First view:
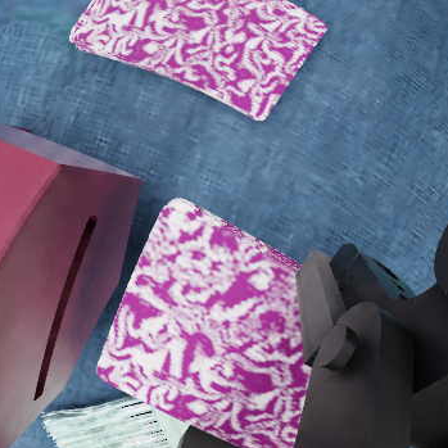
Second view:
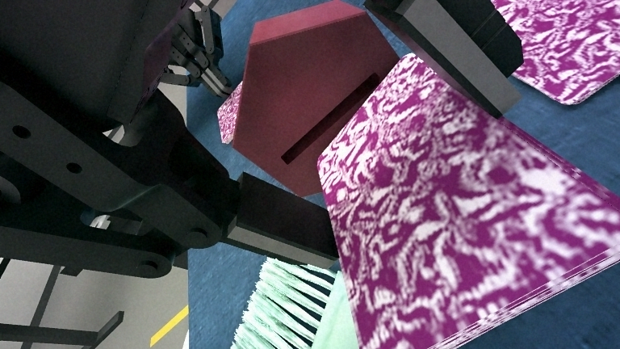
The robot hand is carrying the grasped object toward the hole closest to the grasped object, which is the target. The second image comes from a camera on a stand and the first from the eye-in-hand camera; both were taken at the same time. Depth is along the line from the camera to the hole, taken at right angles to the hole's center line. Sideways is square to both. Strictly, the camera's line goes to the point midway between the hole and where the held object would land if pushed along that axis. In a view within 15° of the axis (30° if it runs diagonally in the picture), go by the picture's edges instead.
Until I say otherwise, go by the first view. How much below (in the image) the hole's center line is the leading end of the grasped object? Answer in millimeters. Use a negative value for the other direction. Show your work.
Leading end at [123, 296], hole at [58, 318]
Gap along the axis ≈ 15.4 mm
Pushed straight in, it lands at [74, 271]
Its miss has a component of 49.3 px toward the top of the picture
Scale that way ≈ 3.72 px/mm
Offset = 49.3 / 3.72 = 13.3 mm
Answer: -13.3
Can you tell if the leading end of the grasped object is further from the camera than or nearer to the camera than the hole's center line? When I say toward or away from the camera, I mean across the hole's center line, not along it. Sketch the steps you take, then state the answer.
The first view: leading end at [123, 296], hole at [58, 318]
The second view: leading end at [360, 114], hole at [327, 121]
Let g be the gap along the axis, d the offset away from the first view's camera, and s the offset downward in the first view
s ≈ -13.3 mm
In the first view it looks 11.9 mm out along the axis: 0.94 g + 0.35 d + 0.02 s = 11.9
In the second view it looks 2.1 mm out along the axis: 0.44 g + 0.89 d - 0.07 s = 2.1
Solving: g = 15.3 mm, d = -6.2 mm
Answer: nearer
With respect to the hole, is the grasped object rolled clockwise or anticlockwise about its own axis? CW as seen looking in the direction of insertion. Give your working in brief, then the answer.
Across its leading end, its midline runs from [96, 369] to [165, 198]
Matched to the hole, that would run from [89, 379] to [172, 196]
So it's rolled about 12° anticlockwise
Answer: anticlockwise
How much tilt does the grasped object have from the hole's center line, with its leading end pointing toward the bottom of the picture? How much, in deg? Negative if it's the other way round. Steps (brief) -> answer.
Leading end at [123, 296]
50 mm back along its center line: [289, 385]
If it were straight, that would be at [293, 385]
The difference has a component of 0.5 px toward the bottom of the picture
At about 3.7 px/mm, that's 0.5 / 3.7 = 0.1 mm
Its tail end leans asin(0.1 / 50) = 0° that way
Answer: 0
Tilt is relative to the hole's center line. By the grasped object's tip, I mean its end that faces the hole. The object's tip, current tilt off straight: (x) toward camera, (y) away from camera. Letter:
x
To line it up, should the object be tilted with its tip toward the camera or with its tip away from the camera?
Tilt it 3° with its tip away from the camera.
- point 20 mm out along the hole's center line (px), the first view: [118, 351]
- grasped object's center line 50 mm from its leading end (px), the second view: [405, 192]
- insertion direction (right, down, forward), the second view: [-0.11, -0.57, 0.82]
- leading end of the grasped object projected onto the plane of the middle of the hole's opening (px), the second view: [351, 101]
